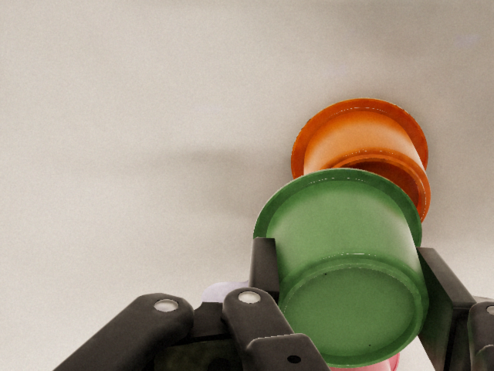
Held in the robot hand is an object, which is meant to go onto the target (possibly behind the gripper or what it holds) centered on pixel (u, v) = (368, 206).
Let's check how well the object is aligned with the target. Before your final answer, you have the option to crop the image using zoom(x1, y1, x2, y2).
zoom(200, 81, 490, 371)
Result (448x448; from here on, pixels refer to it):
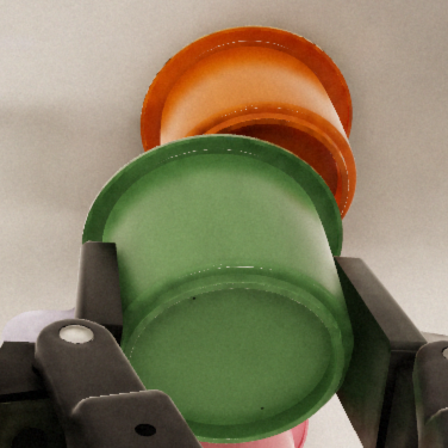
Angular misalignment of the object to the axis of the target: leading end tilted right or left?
left
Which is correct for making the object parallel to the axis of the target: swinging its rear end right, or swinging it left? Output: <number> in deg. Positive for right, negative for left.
-2
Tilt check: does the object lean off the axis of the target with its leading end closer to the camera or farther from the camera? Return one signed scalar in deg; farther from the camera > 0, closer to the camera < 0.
-1
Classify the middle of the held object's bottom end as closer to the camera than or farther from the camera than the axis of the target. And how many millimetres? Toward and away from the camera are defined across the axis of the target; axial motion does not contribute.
farther, 6.8 mm
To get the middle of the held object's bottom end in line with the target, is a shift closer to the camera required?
yes
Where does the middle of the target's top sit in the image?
(260, 194)
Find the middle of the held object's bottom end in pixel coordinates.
(209, 242)
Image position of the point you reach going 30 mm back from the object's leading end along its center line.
(227, 341)
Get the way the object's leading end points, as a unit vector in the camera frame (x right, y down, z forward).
[0.03, -0.52, 0.85]
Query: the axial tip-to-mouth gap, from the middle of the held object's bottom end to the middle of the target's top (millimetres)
5.2 mm
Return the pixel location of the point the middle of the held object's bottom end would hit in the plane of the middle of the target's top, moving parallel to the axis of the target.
(208, 228)
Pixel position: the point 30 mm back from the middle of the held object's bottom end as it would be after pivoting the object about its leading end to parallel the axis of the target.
(221, 339)
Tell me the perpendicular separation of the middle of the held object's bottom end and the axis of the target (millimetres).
14.0 mm
